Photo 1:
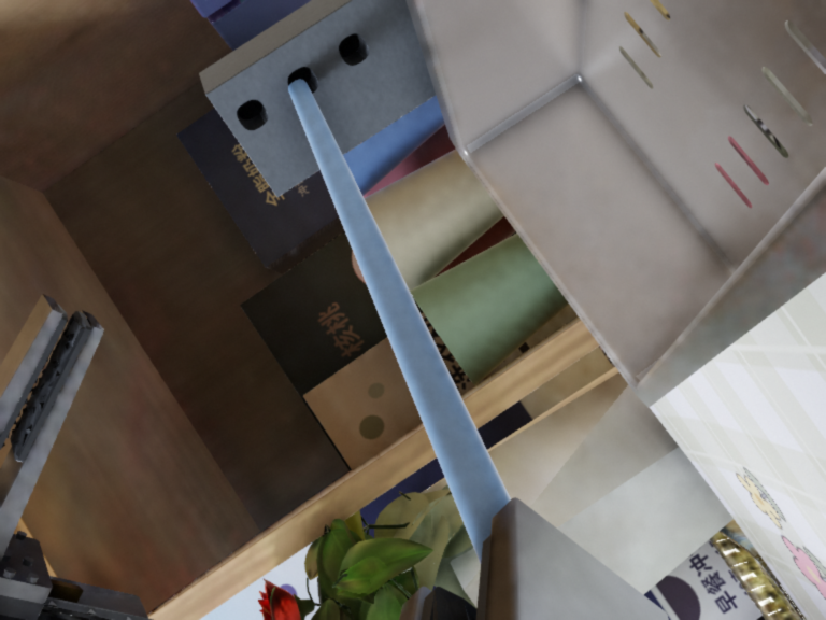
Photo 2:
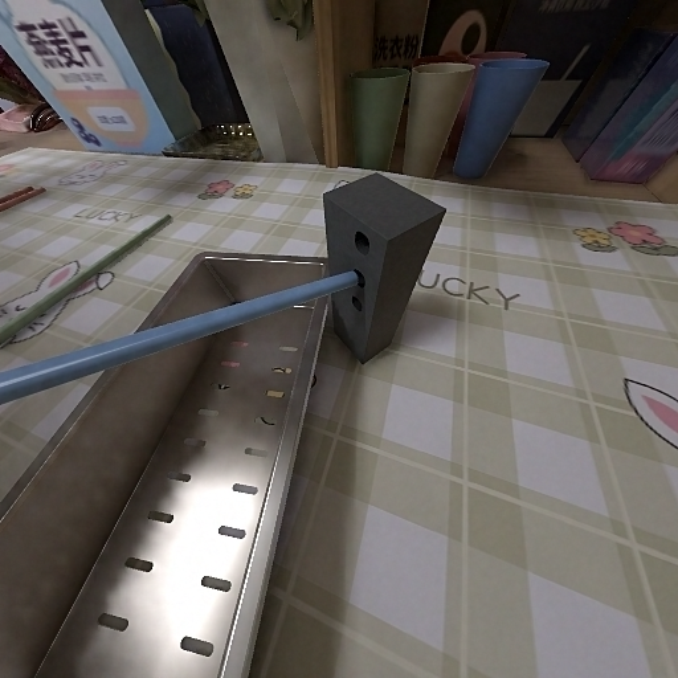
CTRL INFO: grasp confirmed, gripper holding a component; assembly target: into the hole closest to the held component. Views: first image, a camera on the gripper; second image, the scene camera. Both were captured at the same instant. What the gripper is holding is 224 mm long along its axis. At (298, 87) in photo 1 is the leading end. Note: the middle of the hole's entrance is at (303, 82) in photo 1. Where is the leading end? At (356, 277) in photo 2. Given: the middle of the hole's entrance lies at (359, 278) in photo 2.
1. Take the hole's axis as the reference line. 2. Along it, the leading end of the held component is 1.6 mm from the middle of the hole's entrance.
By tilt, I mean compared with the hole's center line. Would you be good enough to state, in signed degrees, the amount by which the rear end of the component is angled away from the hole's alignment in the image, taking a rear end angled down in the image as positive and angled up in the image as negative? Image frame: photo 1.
+11°
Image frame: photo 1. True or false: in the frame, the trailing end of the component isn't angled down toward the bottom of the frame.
False
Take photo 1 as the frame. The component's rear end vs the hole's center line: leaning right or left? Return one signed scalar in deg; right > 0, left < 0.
1
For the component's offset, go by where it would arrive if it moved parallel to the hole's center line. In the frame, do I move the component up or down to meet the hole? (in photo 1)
up
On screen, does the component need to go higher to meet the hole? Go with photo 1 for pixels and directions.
Yes
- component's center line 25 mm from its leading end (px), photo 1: (318, 133)
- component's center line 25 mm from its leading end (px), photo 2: (293, 297)
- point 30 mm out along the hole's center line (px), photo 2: (292, 317)
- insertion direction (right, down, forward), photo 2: [0.80, -0.53, 0.28]
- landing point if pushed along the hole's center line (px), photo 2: (359, 275)
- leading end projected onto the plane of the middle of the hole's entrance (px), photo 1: (296, 86)
